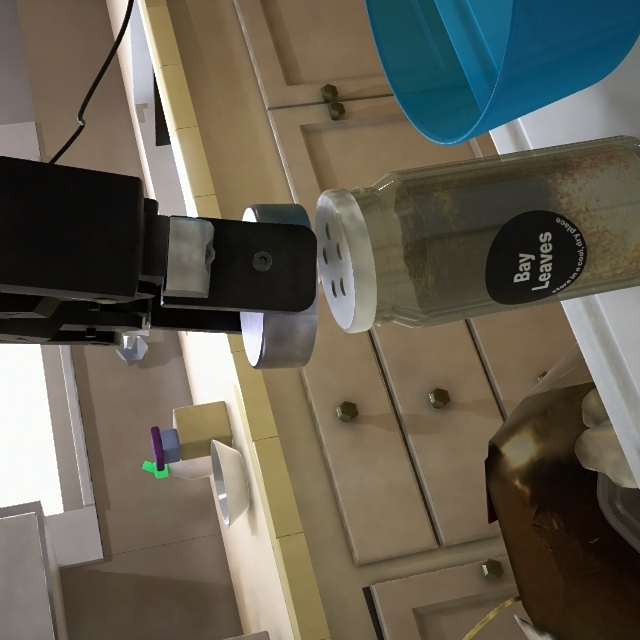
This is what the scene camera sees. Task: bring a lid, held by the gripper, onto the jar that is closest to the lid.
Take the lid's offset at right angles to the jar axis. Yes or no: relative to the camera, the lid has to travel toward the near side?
Yes
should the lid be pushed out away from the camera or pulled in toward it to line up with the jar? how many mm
pulled in toward the camera, 10 mm
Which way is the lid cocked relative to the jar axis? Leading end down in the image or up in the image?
down
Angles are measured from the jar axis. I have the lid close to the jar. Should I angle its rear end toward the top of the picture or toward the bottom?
Bottom
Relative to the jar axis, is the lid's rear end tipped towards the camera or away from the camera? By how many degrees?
0°
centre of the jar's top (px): (333, 262)
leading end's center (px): (301, 285)
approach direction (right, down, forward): [0.96, -0.18, 0.22]
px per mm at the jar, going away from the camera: 0.9
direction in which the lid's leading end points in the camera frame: [0.97, -0.03, 0.22]
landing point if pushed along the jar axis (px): (328, 280)
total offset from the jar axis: 11 mm
